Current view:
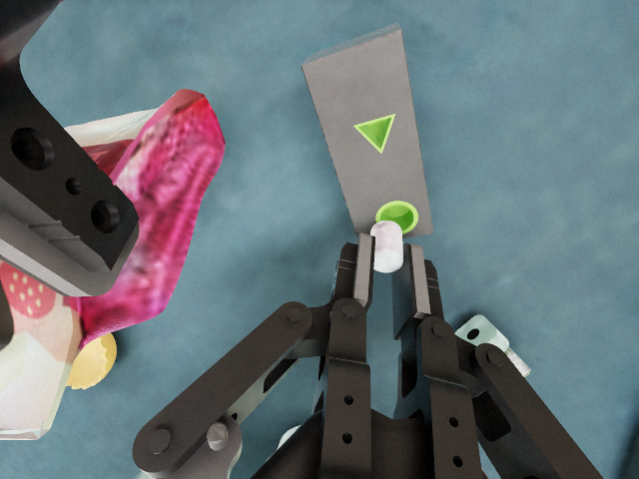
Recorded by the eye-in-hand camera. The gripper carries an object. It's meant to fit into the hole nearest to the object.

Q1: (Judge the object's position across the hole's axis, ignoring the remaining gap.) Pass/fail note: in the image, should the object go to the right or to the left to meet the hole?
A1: To the right

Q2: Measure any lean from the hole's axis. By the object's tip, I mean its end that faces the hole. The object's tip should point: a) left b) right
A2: a

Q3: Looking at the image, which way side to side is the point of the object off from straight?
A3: Right

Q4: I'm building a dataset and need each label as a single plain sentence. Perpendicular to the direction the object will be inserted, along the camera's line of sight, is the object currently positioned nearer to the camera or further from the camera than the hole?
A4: It is positioned further from the camera.

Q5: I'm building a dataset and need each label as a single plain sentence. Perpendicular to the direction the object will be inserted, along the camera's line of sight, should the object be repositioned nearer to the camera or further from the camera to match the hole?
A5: It should be repositioned nearer to the camera.

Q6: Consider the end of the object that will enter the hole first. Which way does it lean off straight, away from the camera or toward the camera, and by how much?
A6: Toward the camera, 3.8°
